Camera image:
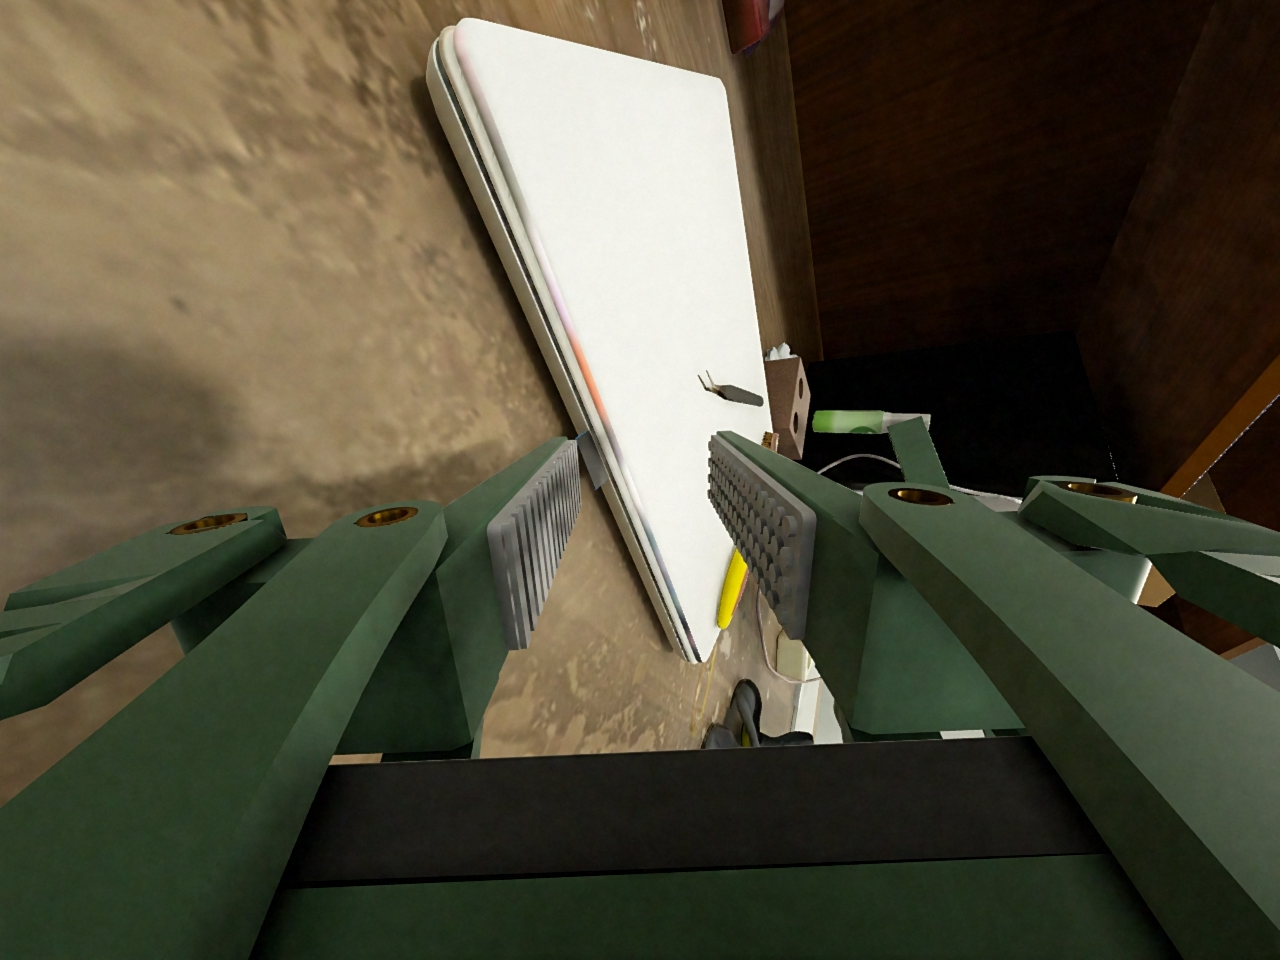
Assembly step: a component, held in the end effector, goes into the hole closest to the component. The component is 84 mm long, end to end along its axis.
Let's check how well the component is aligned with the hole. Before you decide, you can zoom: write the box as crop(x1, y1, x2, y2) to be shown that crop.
crop(770, 340, 910, 480)
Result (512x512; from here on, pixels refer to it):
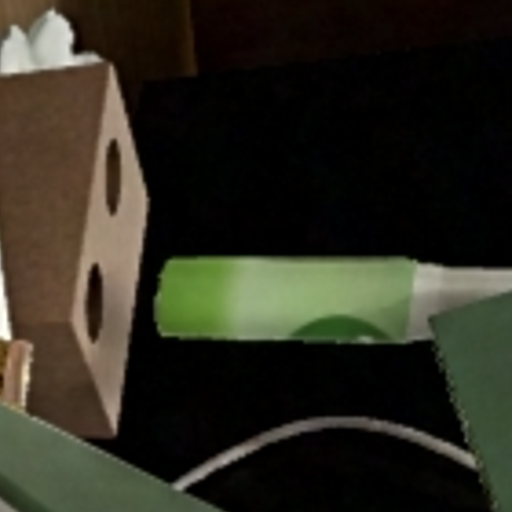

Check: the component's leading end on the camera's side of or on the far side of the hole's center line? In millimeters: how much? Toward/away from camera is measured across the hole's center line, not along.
Unclear from this view: probably between 12.0 mm to the camera's side and 6.0 mm to the far side. A closer look or another angle would help.

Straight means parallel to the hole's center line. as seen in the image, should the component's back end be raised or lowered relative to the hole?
it should be raised.

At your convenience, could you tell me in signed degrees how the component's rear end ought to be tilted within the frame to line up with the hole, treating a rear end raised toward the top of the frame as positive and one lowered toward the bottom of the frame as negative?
+4°

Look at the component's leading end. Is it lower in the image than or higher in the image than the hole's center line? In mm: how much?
0.8 mm higher

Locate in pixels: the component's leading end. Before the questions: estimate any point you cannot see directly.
[162, 297]

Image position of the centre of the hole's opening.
[94, 303]

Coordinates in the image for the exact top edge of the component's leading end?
[166, 258]

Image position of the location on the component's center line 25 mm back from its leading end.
[275, 300]

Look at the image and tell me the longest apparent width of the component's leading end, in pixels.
77

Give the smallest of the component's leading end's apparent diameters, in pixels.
14

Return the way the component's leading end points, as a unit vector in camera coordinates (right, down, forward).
[-0.82, -0.11, 0.55]

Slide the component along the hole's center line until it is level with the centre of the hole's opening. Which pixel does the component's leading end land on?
[90, 299]
